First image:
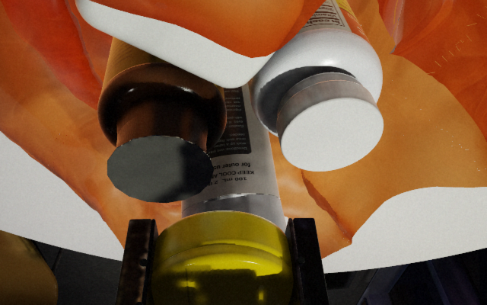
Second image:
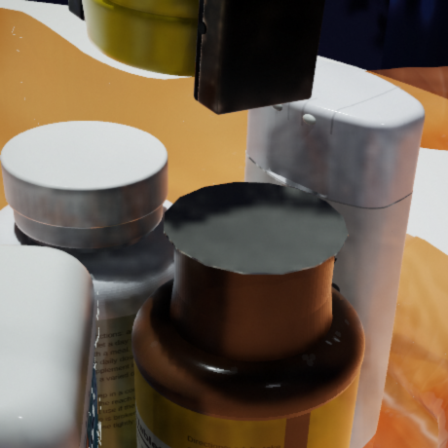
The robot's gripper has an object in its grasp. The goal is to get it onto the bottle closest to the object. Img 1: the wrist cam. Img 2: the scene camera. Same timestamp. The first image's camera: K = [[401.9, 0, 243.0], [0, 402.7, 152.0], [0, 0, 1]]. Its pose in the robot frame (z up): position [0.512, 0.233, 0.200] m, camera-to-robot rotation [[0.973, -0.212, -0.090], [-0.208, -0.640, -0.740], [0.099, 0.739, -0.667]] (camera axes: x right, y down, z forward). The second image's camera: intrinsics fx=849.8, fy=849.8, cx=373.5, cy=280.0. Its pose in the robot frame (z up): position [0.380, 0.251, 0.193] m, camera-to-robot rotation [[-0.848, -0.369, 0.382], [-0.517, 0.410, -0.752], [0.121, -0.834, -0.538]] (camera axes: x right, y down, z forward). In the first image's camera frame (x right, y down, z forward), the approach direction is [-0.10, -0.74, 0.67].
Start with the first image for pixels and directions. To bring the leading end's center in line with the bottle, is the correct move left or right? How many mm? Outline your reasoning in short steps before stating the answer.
Leading end at [222, 252], bottle at [161, 172]
Gap along the axis ≈ 33.3 mm
Pushed straight on, it lands at [216, 166]
Its miss has a component of 55.0 px right
Scale that way ≈ 2.86 px/mm
Offset = 55.0 / 2.86 = 19.2 mm
Answer: 19.2 mm left
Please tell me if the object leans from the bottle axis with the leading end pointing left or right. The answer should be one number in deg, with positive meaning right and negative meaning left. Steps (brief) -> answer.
Leading end at [222, 252]
10 mm back along its center line: [222, 283]
If it were straight, that would be at [224, 284]
The difference has a component of 2.1 px left
At about 3.56 px/mm, that's 2.1 / 3.56 = 0.6 mm
Its tail end leans asin(0.6 / 10) = 3° that way, so its leading end points right
Answer: 3
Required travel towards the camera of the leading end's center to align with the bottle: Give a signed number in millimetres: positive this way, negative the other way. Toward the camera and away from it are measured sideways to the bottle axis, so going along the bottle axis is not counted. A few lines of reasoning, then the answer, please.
The first image: leading end at [222, 252], bottle at [161, 172]
The second image: leading end at [195, 31], bottle at [256, 223]
Let g be the gap along the axis, d the offset away from the first image's camera, and s the offset to the right in the first image
s ≈ 19.2 mm
In the first image it looks 22.9 mm out along the axis: 0.77 g + 0.63 d - 0.05 s = 22.9
In the second image it looks -13.5 mm across the axis (right is positive): 0.81 d - 0.59 s = -13.5
Solving: g = 33.2 mm, d = -2.7 mm
Answer: -2.7
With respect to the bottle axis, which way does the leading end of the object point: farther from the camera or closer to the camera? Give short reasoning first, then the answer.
If it were straight, the object would be seen about 62° from end-on
It's seen about 58° from end-on
Its tail end leans 62 - 58 = 4° closer to the camera, so its leading end points farther from the camera
Answer: Farther
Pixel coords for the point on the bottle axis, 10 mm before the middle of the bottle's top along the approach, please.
[160, 195]
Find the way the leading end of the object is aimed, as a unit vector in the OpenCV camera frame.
[-0.05, -0.69, 0.72]
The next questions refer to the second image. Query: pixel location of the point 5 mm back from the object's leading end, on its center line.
[195, 6]
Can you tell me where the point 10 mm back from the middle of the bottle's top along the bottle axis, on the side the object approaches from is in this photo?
[259, 178]
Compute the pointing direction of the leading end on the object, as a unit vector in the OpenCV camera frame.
[-0.11, 0.78, 0.61]
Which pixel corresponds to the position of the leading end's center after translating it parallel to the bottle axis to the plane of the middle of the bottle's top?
[194, 187]
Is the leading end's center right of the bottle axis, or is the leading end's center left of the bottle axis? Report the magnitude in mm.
12.9 mm left
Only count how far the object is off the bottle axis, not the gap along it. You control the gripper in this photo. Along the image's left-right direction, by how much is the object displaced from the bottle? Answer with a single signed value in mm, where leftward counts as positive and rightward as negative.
+12.9 mm
